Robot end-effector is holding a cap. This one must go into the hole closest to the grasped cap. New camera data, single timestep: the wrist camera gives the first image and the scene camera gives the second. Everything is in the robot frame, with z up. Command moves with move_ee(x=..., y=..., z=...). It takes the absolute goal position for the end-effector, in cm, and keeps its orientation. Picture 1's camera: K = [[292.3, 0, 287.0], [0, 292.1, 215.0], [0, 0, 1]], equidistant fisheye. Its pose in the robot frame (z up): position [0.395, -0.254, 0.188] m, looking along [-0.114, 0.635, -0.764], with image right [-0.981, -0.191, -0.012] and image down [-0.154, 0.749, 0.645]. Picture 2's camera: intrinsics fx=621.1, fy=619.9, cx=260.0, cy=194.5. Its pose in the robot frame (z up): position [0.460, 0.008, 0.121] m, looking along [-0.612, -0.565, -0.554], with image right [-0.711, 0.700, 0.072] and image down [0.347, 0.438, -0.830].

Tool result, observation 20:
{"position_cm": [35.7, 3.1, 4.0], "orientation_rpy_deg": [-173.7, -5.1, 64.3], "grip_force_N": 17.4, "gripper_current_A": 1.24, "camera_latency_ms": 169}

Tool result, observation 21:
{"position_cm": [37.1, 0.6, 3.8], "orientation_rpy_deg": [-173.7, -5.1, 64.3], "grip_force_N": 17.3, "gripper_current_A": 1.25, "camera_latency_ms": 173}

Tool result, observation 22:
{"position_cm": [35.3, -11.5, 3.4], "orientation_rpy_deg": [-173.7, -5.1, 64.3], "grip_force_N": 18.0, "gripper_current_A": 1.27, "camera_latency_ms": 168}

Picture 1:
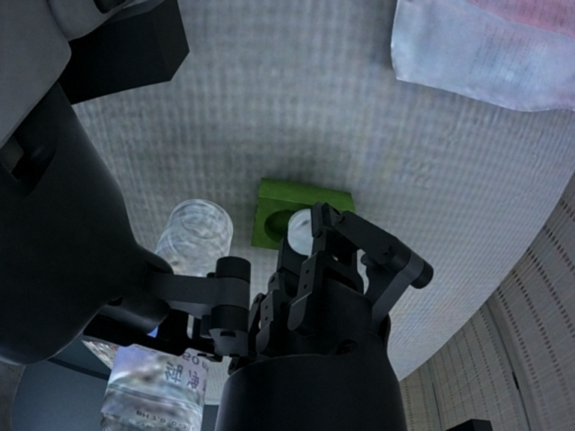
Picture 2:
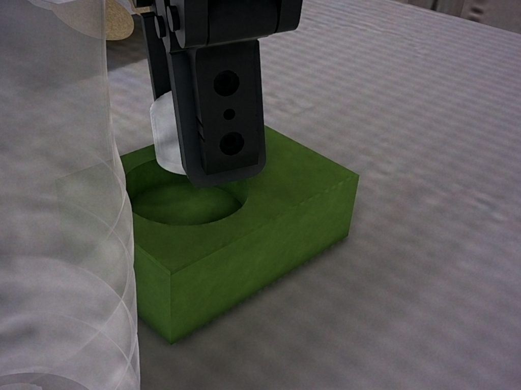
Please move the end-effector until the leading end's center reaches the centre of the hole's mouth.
move_ee(x=36.8, y=-10.7, z=3.1)
